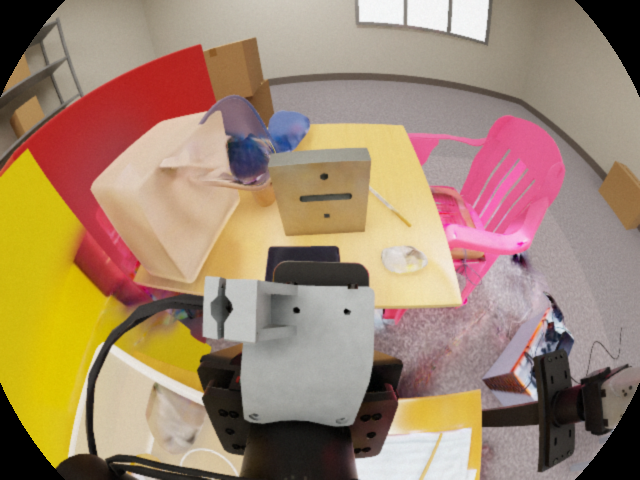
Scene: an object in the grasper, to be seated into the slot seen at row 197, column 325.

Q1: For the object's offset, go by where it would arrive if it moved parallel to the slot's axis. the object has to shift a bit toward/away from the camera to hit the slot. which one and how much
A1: away, 29.3 mm
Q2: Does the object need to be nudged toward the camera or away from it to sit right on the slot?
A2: Away from it
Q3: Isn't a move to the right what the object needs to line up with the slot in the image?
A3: Yes
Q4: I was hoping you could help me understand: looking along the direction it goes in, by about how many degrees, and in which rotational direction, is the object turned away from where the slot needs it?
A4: 5° clockwise
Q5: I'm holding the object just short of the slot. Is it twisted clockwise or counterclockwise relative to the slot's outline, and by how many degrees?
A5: Clockwise, 5 degrees.
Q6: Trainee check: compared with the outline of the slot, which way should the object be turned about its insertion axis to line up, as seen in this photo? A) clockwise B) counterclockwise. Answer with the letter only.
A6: B
